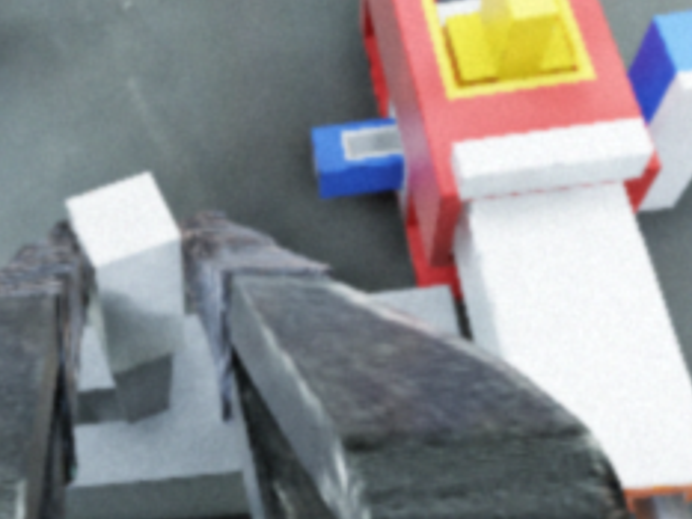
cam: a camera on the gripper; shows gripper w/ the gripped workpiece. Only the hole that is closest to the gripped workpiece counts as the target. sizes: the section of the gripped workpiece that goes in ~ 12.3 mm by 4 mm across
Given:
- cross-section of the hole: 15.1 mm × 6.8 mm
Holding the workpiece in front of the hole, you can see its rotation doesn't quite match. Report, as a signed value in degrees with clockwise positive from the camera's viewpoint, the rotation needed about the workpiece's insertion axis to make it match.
+18 degrees
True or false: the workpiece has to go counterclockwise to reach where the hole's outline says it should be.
False.
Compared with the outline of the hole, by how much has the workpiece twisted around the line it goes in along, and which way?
Anticlockwise, 18°.
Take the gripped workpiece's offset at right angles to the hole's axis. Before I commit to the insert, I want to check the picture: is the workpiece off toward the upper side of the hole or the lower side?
It's off toward the lower side in the picture.
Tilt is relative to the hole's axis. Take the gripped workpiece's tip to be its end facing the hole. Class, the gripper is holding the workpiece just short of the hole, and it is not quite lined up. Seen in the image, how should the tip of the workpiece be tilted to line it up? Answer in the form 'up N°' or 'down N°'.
up 8°
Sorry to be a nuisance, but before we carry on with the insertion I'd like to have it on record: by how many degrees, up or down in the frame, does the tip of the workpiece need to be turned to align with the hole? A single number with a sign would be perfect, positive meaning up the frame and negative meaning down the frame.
+8°
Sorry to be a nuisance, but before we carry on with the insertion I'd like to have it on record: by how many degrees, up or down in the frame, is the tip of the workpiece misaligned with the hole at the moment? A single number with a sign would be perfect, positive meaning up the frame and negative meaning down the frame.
-8°
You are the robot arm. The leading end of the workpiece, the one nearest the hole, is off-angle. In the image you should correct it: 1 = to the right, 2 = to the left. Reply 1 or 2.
1
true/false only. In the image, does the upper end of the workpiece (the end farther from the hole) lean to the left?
false
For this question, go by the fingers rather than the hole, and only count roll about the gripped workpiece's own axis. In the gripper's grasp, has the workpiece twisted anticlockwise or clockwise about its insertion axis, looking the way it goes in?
Anticlockwise
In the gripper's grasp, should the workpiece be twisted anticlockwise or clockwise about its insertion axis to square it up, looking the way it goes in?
Clockwise
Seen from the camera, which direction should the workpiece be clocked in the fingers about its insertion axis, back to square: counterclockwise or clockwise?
clockwise
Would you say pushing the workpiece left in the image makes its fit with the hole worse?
No
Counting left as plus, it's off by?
-8.0 mm
